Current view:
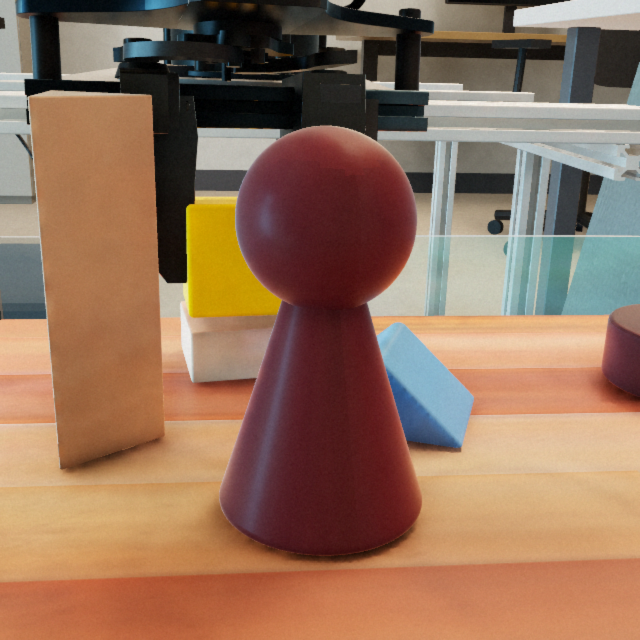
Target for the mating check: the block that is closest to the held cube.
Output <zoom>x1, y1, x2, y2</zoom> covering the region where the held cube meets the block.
<zoom>100, 160, 350, 410</zoom>
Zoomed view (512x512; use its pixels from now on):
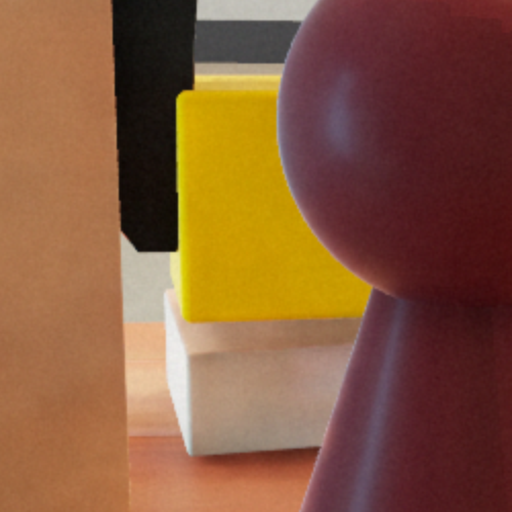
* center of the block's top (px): (279, 313)
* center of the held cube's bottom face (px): (284, 298)
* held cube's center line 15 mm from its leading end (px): (283, 185)
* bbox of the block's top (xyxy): [162, 278, 406, 353]
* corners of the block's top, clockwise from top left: (162, 288), (361, 278), (406, 340), (184, 353)
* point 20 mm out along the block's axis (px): (278, 168)
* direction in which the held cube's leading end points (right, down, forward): [-0.01, 0.98, 0.22]
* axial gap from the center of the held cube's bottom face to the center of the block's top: 3.6 mm
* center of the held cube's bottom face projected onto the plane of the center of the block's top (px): (284, 324)
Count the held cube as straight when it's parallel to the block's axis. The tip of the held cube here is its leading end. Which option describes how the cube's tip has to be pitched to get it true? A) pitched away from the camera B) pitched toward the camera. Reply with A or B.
A
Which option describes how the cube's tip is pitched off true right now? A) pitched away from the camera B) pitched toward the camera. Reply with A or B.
B
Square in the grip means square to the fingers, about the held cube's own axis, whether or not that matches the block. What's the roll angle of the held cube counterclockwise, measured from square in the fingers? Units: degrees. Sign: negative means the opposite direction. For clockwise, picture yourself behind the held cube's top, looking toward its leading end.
-2
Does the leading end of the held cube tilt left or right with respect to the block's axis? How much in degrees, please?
0°
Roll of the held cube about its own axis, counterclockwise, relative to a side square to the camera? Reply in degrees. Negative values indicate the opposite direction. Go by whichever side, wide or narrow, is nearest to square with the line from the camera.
7
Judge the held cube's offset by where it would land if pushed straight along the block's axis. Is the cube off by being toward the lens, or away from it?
Toward the lens, 4.9 mm.
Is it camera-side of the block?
Yes.
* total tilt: 6°
